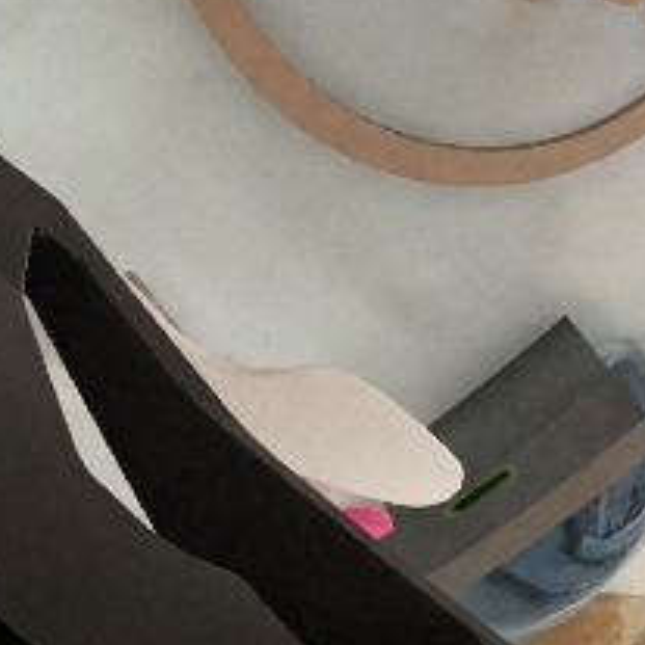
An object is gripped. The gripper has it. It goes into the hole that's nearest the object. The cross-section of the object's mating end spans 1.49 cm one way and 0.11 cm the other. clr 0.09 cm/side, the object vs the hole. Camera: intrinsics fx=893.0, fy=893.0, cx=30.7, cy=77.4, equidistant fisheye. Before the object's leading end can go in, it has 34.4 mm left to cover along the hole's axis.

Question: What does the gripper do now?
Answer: Twist the object 6.0 degrees clockwise, as seen from its rear end. Shift the object 3 mm to the left and 9 mm toward the top of the picture. Then guide it straight in.
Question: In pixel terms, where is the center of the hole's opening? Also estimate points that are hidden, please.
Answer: [480, 491]
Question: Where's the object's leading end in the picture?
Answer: [451, 493]
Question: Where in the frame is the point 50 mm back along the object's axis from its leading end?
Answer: [344, 437]
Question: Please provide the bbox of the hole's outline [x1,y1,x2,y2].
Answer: [451, 469, 510, 513]
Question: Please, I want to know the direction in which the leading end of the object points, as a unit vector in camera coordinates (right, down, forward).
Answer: [0.70, 0.53, 0.49]
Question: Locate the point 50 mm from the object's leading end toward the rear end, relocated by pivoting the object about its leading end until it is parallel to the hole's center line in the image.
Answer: [345, 429]
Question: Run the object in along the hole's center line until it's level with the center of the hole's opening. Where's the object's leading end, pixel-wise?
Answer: [500, 521]
